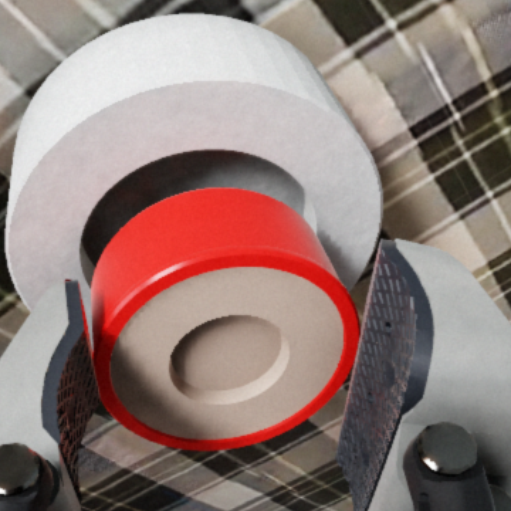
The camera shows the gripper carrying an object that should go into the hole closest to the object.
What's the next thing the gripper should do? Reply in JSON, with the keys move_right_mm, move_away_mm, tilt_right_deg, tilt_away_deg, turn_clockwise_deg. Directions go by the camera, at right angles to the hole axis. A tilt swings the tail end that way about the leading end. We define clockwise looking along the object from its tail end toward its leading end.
{"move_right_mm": -0.1, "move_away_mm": -5.9, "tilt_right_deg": -1, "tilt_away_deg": 7, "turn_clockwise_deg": 0}

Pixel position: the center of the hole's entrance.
(200, 250)

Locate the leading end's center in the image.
(209, 287)

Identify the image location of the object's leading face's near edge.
(186, 188)

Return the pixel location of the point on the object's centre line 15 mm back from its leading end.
(221, 332)

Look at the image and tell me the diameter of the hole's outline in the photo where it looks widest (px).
240

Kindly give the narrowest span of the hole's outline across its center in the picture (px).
177

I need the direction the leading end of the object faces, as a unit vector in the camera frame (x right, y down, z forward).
[-0.19, -0.61, 0.77]

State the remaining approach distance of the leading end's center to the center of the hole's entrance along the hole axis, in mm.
6.1 mm

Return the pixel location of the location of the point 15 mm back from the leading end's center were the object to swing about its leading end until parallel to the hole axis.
(221, 339)

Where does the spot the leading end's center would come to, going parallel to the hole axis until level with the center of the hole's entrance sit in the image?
(205, 268)
